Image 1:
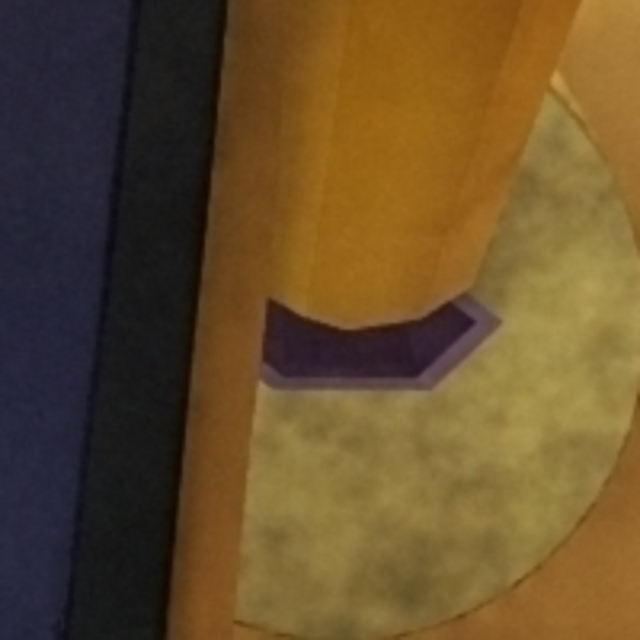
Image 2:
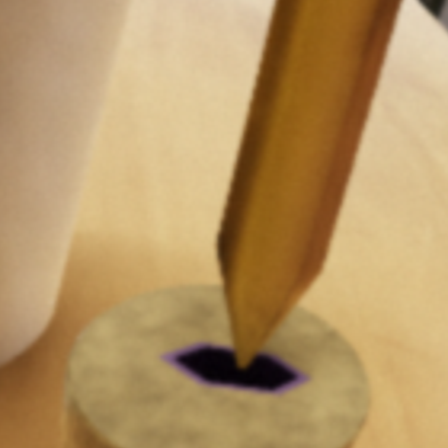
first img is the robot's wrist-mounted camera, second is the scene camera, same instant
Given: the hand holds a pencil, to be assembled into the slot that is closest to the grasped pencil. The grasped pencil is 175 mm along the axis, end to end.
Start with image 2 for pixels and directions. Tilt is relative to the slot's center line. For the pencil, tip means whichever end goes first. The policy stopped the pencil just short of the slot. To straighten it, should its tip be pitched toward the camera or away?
Its tip should be pitched away from the camera.
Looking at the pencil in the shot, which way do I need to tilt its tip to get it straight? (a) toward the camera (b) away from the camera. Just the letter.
b
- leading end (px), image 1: (347, 326)
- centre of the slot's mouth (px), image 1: (343, 321)
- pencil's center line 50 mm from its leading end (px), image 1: (382, 163)
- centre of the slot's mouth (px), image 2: (239, 368)
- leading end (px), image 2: (241, 367)
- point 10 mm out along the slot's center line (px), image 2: (256, 311)
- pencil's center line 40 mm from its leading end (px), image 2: (326, 55)
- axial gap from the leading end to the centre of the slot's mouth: 0.5 mm
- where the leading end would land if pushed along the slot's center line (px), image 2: (240, 370)
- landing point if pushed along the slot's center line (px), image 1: (347, 325)
